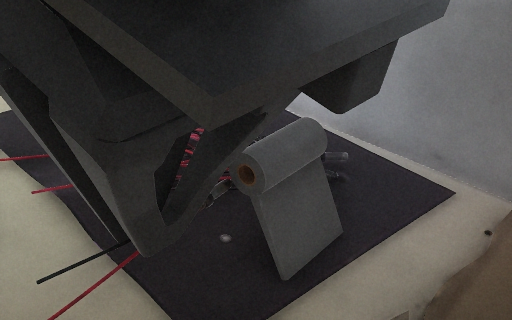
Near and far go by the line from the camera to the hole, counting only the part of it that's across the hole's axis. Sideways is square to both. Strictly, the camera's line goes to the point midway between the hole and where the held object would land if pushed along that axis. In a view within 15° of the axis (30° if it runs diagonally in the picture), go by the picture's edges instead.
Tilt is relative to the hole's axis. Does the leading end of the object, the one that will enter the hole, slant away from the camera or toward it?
toward
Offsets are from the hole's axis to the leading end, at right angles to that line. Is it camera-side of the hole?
No.
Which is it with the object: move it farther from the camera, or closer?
Move it closer to the camera, 9 mm.
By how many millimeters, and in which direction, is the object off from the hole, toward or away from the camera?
9 mm away from the camera
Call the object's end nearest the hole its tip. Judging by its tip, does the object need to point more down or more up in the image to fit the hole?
down
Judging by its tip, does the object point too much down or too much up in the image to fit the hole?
up
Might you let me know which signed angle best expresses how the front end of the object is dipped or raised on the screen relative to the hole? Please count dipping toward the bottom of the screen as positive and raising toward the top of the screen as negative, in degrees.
-3.6°
